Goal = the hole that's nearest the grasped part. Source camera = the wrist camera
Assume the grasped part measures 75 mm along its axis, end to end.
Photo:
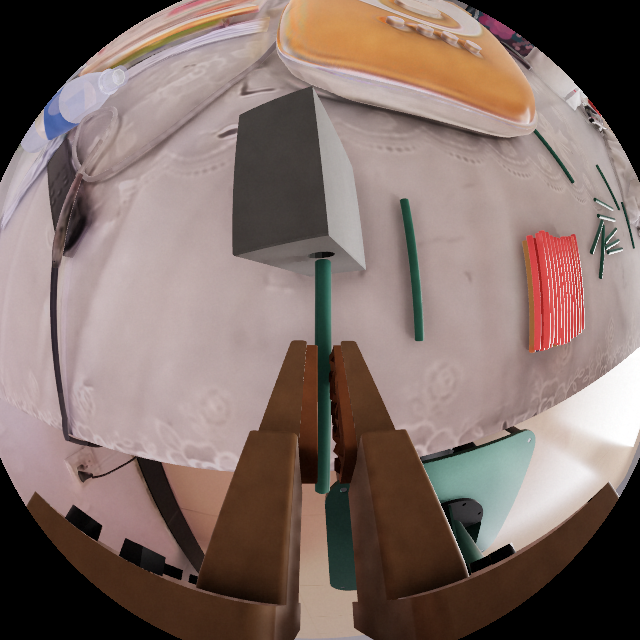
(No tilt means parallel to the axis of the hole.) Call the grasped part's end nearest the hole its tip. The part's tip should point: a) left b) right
a

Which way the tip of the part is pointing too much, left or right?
It points too much to the right.

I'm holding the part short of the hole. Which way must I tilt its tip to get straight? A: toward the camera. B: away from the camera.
A
